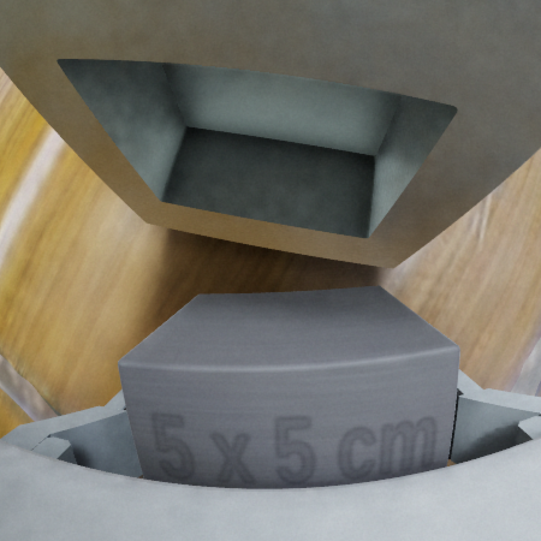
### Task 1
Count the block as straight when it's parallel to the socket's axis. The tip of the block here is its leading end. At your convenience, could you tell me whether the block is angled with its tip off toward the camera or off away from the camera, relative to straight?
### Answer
Toward

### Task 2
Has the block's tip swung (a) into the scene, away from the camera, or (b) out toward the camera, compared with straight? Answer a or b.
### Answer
b

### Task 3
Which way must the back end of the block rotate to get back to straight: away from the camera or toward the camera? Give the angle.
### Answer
Toward the camera, 19°

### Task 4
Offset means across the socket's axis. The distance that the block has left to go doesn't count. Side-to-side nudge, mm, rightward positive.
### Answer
-13.3 mm

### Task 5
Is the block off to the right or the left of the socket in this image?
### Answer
The right

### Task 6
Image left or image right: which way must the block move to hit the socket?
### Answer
Image left

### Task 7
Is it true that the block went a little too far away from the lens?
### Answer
Yes

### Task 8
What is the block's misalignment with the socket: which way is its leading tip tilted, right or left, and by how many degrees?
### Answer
Left, 14 degrees
